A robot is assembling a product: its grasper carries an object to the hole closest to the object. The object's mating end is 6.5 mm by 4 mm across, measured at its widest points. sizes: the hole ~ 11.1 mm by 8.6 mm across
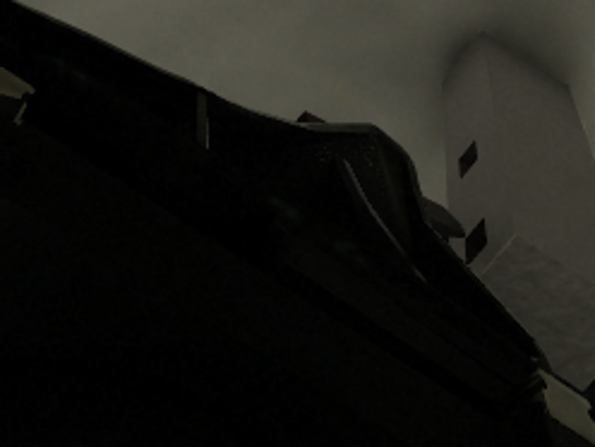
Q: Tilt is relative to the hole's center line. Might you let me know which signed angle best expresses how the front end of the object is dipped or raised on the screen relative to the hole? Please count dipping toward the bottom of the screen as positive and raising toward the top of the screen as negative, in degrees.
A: -5°

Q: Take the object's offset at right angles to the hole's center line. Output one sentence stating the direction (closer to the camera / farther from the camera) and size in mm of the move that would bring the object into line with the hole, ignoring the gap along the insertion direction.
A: Move it 2.6 mm farther from the camera.

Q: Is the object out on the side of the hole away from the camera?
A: No

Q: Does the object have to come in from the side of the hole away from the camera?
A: No

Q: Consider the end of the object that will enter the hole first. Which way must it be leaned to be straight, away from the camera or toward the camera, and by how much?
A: Toward the camera, 22°

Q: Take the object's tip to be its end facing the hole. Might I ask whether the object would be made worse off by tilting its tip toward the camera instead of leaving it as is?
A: No

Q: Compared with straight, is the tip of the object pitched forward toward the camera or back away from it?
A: The tip is pitched back away from the camera.
